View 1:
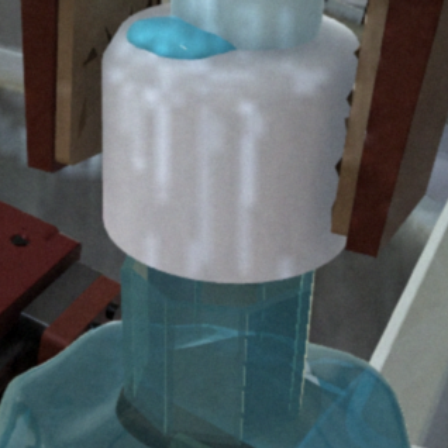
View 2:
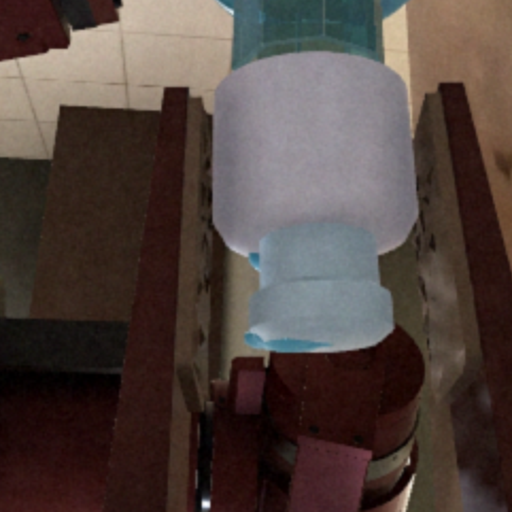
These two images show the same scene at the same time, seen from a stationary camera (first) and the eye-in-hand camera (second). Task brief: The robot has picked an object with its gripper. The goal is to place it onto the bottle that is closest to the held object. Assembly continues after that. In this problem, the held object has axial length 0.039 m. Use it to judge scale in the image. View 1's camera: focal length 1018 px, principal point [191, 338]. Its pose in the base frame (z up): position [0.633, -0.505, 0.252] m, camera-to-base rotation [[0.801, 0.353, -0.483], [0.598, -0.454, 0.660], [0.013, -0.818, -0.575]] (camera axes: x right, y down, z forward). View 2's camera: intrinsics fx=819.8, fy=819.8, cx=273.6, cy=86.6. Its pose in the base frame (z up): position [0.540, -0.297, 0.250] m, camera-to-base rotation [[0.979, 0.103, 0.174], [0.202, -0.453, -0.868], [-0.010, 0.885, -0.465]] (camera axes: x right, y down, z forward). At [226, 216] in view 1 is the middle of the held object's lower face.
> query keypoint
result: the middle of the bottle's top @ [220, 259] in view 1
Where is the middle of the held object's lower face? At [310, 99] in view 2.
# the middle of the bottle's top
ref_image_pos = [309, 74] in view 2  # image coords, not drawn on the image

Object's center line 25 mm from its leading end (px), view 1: [239, 18]
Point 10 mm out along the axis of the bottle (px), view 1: [223, 188]
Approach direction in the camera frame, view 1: [-0.01, 0.82, 0.57]
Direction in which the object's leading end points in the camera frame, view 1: [-0.04, 0.81, 0.58]
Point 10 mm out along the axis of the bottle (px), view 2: [310, 129]
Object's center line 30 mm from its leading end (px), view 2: [317, 286]
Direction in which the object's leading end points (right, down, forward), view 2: [-0.02, -0.89, 0.46]
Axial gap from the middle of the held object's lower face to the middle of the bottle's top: 5 mm
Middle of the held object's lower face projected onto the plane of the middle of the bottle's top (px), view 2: [309, 70]
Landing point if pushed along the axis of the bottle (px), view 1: [225, 254]

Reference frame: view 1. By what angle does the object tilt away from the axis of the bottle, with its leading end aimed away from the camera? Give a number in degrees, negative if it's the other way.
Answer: 1

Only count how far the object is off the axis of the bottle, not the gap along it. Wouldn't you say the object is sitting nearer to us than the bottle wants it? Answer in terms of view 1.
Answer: No

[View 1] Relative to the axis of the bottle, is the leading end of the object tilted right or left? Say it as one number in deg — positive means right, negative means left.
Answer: -1

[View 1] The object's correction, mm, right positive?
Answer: -1 mm

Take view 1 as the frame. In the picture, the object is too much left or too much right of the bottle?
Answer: Too much right
